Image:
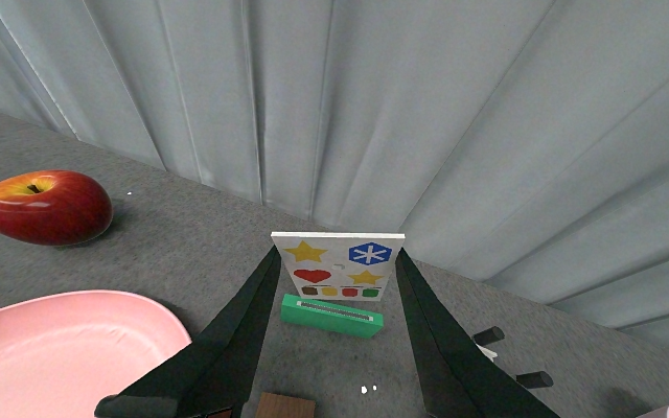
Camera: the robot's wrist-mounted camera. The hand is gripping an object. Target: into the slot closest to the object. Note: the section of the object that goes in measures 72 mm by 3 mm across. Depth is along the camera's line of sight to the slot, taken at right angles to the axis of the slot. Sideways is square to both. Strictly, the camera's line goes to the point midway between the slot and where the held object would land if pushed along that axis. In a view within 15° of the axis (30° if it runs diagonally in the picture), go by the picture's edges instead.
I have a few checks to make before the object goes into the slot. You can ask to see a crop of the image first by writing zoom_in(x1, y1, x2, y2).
zoom_in(250, 130, 440, 320)
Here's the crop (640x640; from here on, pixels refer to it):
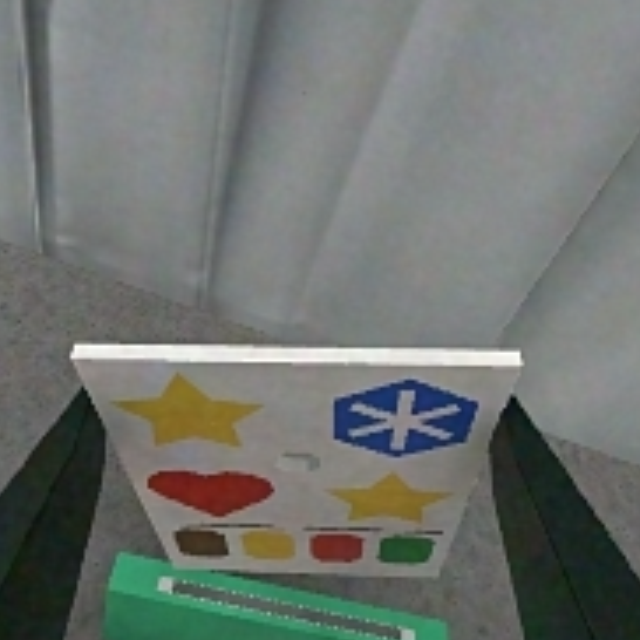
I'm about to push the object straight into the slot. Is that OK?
Not yet. Tilt the object's tail end 10° right and 12° farther from the camera, pivoting on its bottom. Turn it 5° clockwise, as seen from its tail end. Shift the object 2 mm right and 2 mm farther from the camera. Then slide it straight in.
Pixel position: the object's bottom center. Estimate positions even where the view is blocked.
[304, 567]
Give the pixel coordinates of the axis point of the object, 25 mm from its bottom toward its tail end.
[302, 534]
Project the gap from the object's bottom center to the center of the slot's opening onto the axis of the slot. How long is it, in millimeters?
Hard to tell from this far: roughly 15 to 40 mm. A closer look would help.
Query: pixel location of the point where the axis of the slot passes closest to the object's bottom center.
[313, 567]
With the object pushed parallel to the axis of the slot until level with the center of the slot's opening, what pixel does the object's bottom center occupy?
[279, 611]
